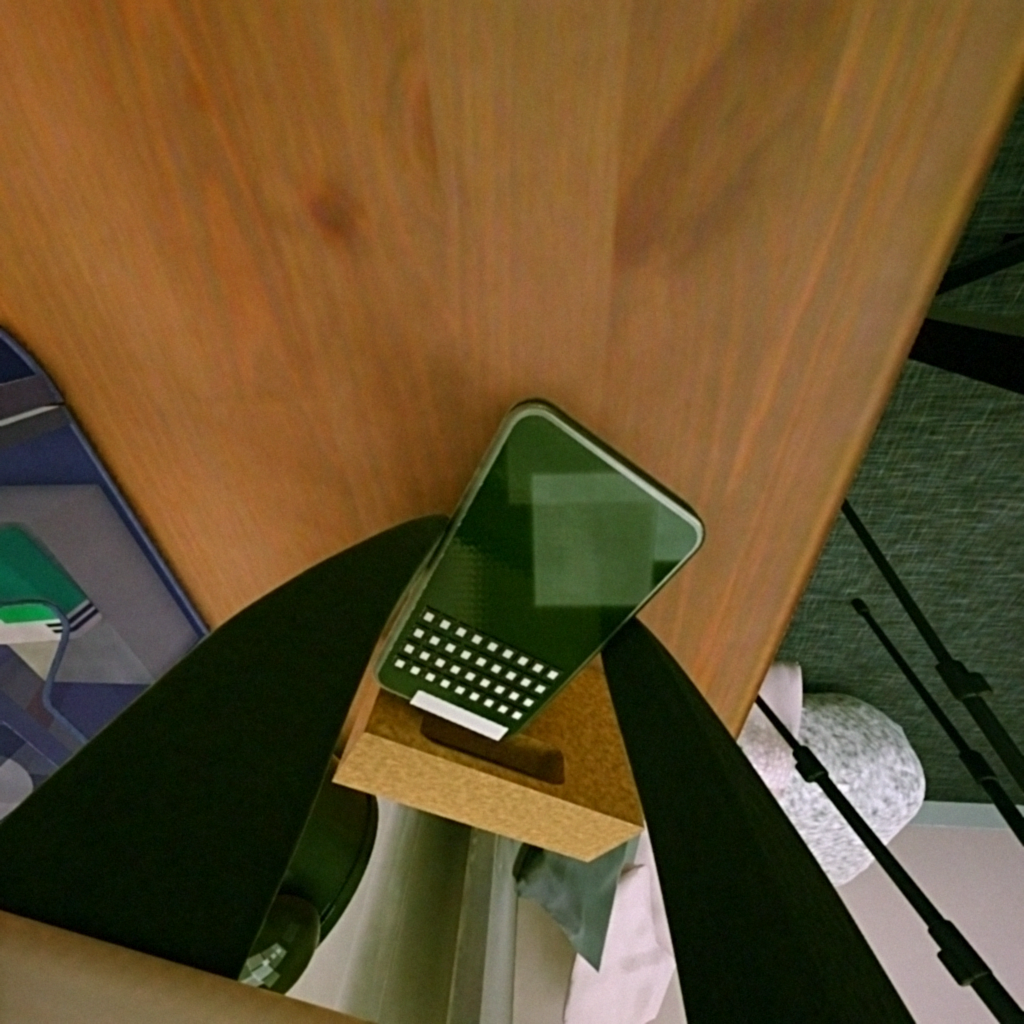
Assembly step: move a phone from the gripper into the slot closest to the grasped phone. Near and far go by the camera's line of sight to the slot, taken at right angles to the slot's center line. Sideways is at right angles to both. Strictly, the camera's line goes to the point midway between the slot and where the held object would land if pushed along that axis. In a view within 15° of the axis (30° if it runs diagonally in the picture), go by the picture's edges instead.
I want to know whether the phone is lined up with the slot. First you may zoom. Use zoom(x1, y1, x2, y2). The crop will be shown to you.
zoom(250, 390, 830, 970)
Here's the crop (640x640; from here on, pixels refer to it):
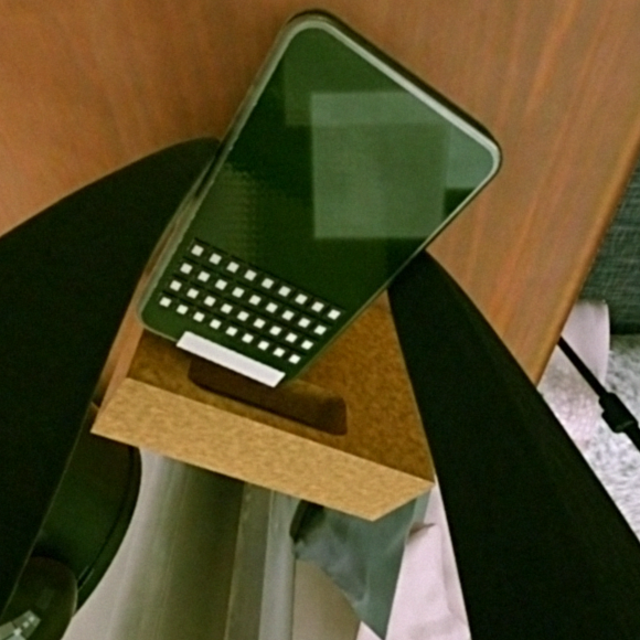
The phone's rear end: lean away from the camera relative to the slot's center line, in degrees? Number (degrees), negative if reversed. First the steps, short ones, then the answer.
If it were straight, the phone would be seen about 35° from end-on
It's seen about 41° from end-on
Its rear end leans 41 - 35 = 6° further from the camera, so its leading end points nearer to the camera
So: 6
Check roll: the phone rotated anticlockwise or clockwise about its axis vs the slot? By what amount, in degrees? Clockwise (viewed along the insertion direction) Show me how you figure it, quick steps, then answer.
Across its leading end, its midline runs from (144, 316) to (281, 374)
Matched to the slot, that would run from (142, 320) to (281, 371)
So it's rolled about 3° clockwise
So: Clockwise, 3°
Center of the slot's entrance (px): (272, 390)
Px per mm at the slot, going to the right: 3.2
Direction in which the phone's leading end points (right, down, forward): [-0.47, 0.78, 0.41]
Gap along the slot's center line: 8.8 mm
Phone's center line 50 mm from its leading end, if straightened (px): (290, 250)
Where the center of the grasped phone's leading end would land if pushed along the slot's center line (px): (203, 359)
